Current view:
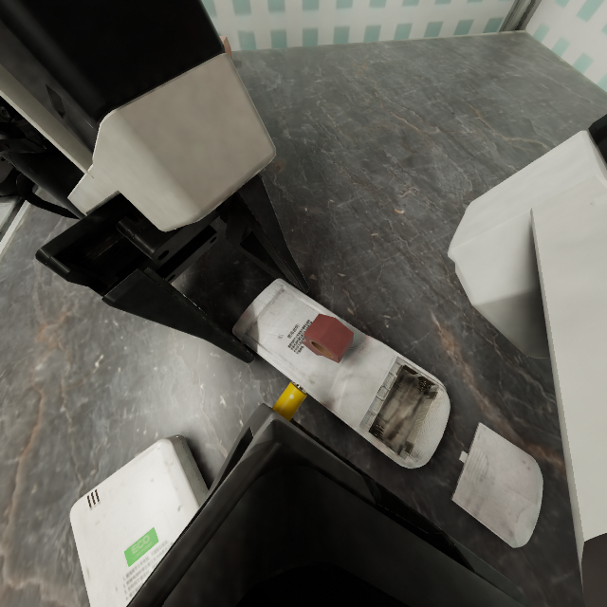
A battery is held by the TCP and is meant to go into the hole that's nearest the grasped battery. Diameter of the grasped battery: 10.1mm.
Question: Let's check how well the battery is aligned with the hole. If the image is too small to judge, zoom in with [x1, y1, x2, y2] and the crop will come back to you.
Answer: [270, 320, 370, 420]
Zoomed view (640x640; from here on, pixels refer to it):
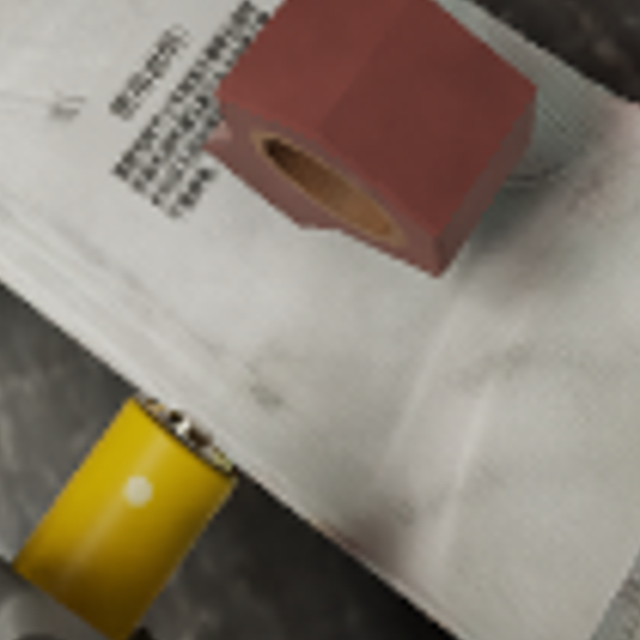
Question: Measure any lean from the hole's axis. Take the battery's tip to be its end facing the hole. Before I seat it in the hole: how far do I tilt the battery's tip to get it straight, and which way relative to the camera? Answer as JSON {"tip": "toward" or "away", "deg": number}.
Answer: {"tip": "away", "deg": 9}
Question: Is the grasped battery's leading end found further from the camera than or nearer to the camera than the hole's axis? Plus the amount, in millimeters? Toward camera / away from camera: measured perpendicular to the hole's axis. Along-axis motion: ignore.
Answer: Hard to tell from this view: somewhere between 12 mm nearer and 1 mm nearer. I'd look again from closer, or from another side.
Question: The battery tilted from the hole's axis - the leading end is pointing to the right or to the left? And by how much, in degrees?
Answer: 1° right
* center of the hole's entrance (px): (326, 188)
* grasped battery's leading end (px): (196, 421)
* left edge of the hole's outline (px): (262, 142)
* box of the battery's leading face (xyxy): [143, 379, 249, 464]
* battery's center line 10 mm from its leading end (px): (116, 533)
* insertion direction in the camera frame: [0.59, -0.74, 0.32]
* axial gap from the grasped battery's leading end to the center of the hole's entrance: 21 mm
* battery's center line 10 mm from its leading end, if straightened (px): (115, 537)
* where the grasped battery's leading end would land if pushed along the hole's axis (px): (353, 194)
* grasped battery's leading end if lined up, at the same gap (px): (174, 405)
